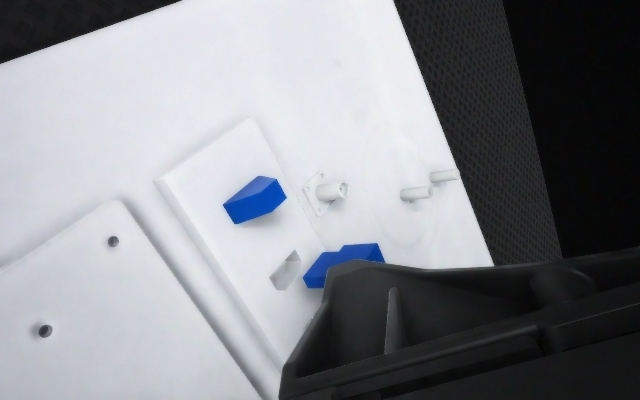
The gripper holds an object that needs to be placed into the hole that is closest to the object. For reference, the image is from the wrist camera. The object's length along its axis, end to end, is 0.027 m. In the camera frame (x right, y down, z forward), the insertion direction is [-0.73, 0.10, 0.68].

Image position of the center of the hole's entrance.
(288, 272)
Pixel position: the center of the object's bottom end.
(316, 272)
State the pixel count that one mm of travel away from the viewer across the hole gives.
1.7
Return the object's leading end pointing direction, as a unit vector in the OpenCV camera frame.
[-0.78, 0.11, 0.61]
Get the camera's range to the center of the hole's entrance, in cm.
19.1 cm
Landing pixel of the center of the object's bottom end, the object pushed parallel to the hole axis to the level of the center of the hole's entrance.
(297, 272)
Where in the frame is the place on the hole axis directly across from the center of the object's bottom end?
(307, 272)
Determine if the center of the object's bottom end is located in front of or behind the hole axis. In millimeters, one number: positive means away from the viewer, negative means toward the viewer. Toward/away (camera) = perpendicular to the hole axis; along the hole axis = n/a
5
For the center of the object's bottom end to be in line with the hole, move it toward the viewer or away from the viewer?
toward
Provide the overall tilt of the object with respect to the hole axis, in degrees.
5°
